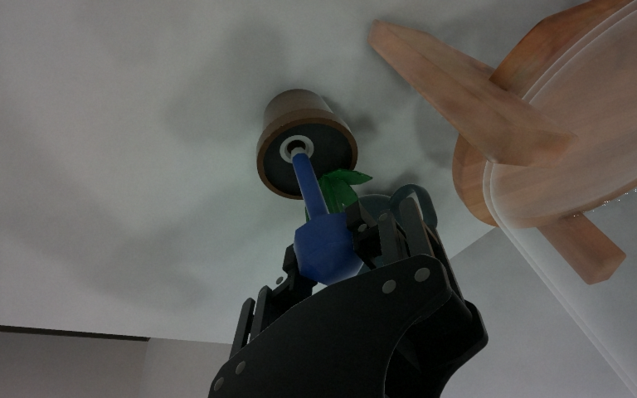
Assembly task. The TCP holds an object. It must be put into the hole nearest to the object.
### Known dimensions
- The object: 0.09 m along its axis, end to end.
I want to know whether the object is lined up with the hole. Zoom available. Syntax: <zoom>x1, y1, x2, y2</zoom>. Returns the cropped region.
<zoom>240, 110, 340, 210</zoom>
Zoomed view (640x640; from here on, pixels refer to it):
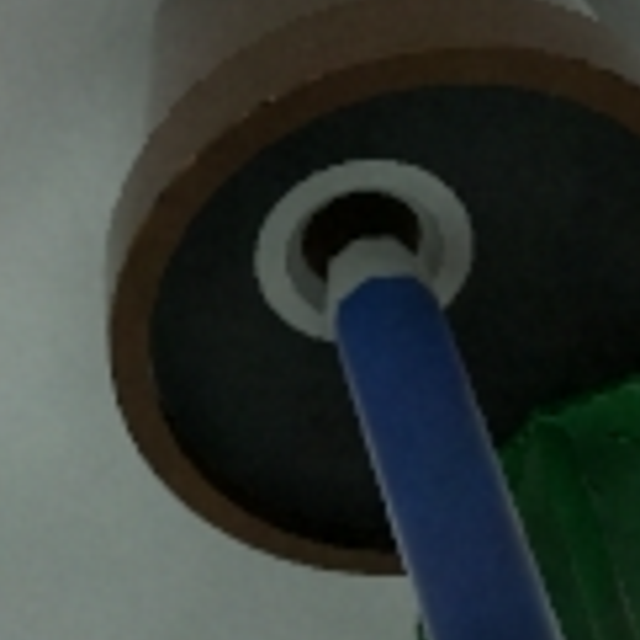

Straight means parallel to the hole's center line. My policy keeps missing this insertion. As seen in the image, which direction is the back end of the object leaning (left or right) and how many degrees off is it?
Right, 3 degrees

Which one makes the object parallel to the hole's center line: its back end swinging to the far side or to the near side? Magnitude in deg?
near side, 4°

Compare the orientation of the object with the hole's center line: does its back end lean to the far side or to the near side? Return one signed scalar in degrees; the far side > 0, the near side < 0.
4

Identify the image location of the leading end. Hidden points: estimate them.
x=370, y=271

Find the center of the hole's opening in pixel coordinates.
x=365, y=255

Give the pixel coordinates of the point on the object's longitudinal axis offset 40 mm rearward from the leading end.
x=467, y=560

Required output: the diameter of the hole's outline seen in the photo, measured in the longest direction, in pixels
149 px

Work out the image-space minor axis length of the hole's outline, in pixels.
123 px

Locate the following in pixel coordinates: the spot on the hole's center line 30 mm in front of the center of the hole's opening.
x=413, y=449

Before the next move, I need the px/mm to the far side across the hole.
8.2

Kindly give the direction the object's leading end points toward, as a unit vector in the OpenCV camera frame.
[-0.25, -0.72, 0.65]

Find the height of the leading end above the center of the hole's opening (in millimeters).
3.1 mm

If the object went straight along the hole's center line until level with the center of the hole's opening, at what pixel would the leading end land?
x=366, y=253
